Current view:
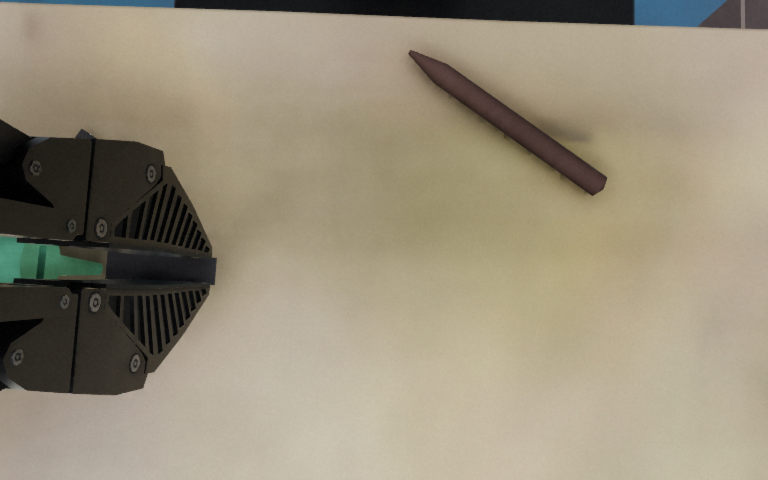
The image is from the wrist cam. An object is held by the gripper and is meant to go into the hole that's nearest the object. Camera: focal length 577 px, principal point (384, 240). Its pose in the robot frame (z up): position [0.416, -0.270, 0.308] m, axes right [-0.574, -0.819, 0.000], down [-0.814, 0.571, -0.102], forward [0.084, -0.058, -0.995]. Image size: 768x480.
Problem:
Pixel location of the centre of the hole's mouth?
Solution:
(41, 263)
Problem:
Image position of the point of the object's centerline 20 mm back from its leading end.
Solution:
(164, 268)
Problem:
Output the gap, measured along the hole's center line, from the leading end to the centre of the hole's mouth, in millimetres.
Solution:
23.7 mm
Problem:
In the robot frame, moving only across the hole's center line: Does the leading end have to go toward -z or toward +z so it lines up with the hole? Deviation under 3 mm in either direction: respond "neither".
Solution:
neither
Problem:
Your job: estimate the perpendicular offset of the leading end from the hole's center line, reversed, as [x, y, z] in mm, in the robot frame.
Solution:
[-0.5, 0.4, -0.5]
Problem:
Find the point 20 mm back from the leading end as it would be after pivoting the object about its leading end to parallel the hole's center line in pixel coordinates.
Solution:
(162, 267)
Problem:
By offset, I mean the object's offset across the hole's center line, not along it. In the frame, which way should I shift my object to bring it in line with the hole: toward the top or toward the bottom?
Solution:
bottom
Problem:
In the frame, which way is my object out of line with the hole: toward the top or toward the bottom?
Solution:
top
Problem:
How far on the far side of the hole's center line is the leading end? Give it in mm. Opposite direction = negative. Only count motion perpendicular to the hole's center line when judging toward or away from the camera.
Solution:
-0.5
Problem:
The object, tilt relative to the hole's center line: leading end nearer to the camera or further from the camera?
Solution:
nearer
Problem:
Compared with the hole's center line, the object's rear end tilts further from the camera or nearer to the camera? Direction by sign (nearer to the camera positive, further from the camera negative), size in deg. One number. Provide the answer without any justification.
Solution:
-6
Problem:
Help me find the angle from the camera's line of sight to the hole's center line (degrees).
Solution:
59°
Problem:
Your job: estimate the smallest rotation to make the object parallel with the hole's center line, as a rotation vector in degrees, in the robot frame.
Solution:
[-5, 4, 0]
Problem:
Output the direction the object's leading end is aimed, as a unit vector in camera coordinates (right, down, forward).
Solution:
[-0.99, -0.06, -0.10]
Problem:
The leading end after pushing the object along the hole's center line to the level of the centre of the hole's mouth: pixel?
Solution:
(40, 261)
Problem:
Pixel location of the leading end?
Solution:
(107, 265)
